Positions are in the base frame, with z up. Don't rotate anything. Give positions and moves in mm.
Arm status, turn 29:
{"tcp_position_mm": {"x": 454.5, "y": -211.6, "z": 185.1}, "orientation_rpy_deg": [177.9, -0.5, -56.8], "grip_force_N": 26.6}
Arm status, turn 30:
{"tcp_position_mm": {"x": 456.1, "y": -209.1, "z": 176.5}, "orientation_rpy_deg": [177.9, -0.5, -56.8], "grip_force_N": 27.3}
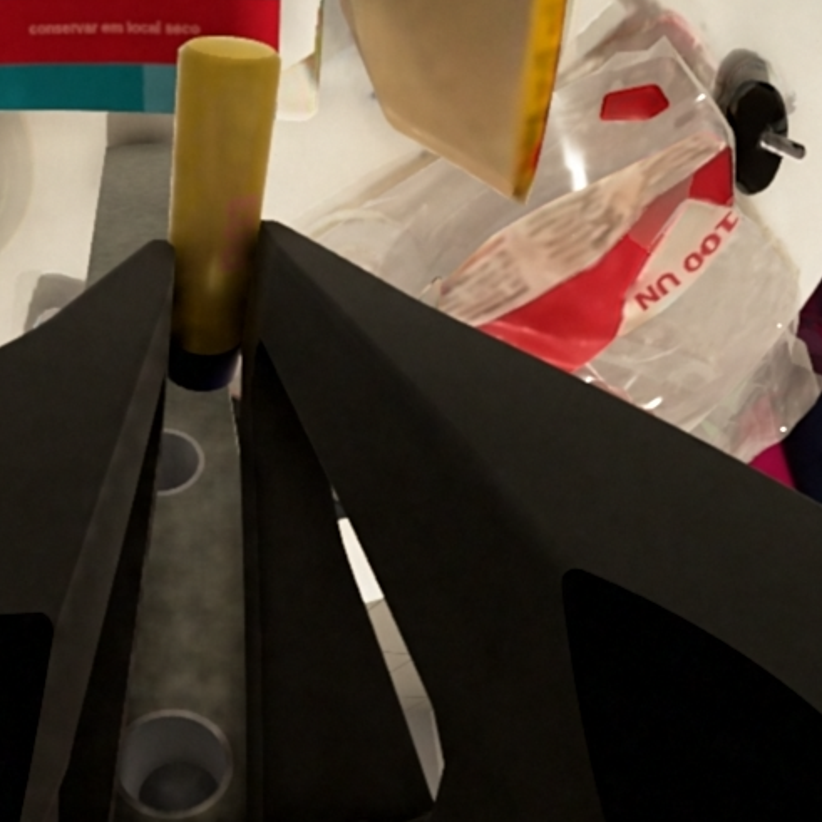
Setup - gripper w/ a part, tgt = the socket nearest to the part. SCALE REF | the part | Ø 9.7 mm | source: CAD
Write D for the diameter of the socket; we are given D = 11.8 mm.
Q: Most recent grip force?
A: 27.3 N

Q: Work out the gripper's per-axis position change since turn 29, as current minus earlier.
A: {"x": 1.6, "y": 2.5, "z": -8.6}

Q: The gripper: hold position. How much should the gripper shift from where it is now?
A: {"x": 0.0, "y": 0.0, "z": 0.0}
